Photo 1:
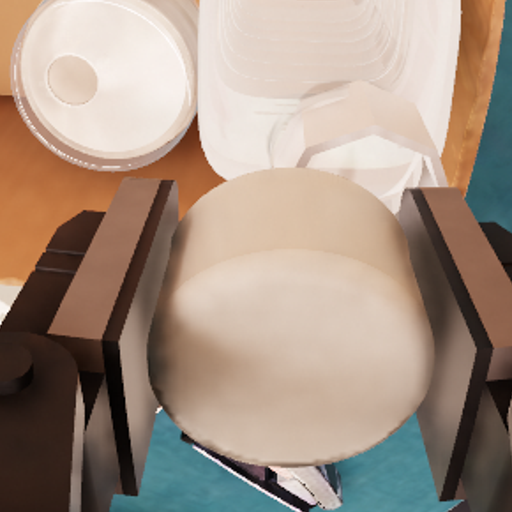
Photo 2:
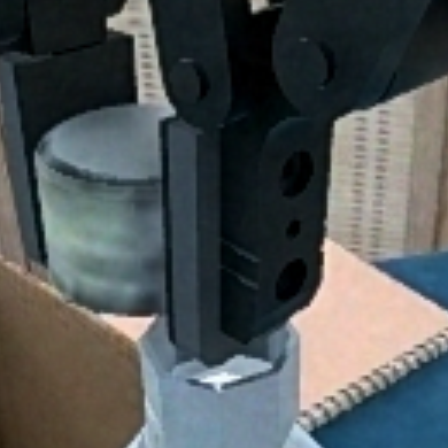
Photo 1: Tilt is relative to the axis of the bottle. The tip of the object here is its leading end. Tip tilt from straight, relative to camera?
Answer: 3° away from the camera.

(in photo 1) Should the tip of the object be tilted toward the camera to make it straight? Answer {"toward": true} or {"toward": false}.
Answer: {"toward": true}

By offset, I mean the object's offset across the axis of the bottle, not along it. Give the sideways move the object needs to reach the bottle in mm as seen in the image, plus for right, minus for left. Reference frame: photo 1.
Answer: +11.6 mm

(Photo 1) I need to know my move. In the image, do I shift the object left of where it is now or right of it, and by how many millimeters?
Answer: Right of it, 11.6 mm

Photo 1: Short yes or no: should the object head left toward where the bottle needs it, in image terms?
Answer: No

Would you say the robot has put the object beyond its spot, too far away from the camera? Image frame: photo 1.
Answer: Yes

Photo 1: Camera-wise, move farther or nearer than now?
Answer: Nearer
